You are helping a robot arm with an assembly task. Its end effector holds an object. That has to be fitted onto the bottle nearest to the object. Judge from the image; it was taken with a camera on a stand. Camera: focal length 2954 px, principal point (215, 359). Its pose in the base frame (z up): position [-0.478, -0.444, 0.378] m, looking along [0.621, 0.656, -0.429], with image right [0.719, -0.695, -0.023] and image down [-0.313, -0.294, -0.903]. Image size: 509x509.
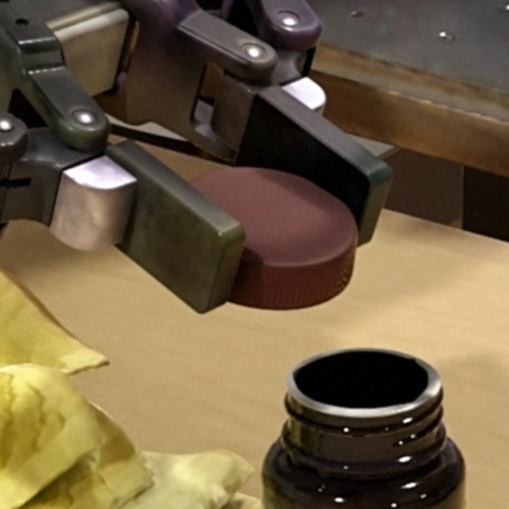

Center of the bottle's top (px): (363, 379)
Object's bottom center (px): (258, 256)
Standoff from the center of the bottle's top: 35 mm
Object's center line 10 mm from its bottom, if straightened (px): (258, 214)
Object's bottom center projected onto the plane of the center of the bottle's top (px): (261, 400)
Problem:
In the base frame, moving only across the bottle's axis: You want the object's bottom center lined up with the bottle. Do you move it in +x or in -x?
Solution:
+x
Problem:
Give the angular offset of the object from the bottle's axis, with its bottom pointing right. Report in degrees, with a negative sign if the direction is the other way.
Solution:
-10
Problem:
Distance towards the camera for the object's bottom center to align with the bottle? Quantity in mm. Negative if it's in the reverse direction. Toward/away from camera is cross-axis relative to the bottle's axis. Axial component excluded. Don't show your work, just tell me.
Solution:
-10
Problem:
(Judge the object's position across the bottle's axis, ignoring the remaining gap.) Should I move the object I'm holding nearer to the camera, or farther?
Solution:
I should move it farther.
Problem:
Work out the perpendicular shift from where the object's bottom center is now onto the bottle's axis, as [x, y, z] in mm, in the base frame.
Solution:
[23.2, -9.4, 0.0]
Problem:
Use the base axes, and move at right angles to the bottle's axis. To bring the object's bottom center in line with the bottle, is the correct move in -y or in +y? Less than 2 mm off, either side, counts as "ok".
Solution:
-y
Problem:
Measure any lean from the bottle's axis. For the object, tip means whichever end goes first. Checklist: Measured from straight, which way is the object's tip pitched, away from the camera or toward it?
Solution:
The tip is pitched 9° away from the camera.
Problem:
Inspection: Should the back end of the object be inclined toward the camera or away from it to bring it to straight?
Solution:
The back end should be inclined 9° away from the camera.
